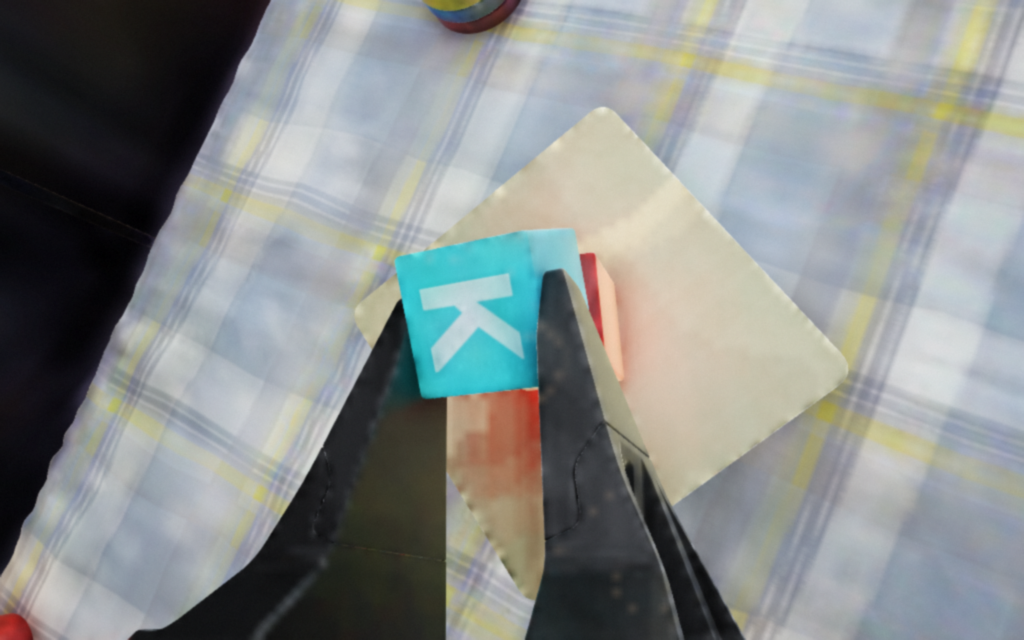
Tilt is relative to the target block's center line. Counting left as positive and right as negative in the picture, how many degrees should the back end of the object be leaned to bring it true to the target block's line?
-6°
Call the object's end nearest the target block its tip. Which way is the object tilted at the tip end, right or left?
Right
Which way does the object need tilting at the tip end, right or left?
Left
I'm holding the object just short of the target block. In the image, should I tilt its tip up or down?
Down
